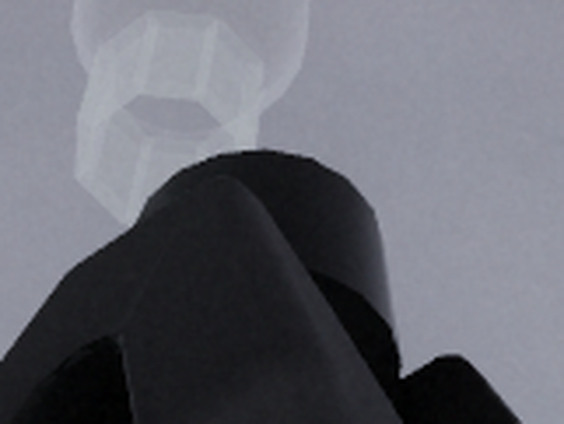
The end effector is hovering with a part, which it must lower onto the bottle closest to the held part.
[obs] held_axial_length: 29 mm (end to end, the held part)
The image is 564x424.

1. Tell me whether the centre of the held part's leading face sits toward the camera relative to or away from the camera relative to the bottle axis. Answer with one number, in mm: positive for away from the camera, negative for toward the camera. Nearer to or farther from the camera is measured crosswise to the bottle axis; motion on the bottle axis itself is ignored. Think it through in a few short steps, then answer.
Leading end at [256, 255], bottle at [163, 157]
Gap along the axis ≈ 6.8 mm
Pushed straight on, it lands at [261, 200]
Its miss has a component of 28.8 px away from the camera
Scale that way ≈ 11.03 px/mm
Offset = 28.8 / 11.03 = 2.6 mm
Answer: 2.6
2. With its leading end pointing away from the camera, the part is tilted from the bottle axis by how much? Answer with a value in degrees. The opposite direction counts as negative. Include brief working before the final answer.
If it were straight, the part would be seen about 37° from end-on
It's seen about 36° from end-on
Its tail end leans 37 - 36 = 1° toward the camera, so its leading end points away from the camera
Answer: 1
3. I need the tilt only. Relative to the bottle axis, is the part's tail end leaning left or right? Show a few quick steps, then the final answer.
Leading end at [256, 255]
10 mm back along its center line: [258, 345]
If it were straight, that would be at [247, 347]
The difference has a component of 10.7 px right
At about 15.03 px/mm, that's 10.7 / 15.03 = 0.7 mm
Its tail end leans asin(0.7 / 10) = 4° that way, so its leading end points left
Answer: Right
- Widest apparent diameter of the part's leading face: 257 px
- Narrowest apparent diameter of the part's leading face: 206 px
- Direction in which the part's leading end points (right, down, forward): [-0.04, -0.47, 0.88]
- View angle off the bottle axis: 34 degrees
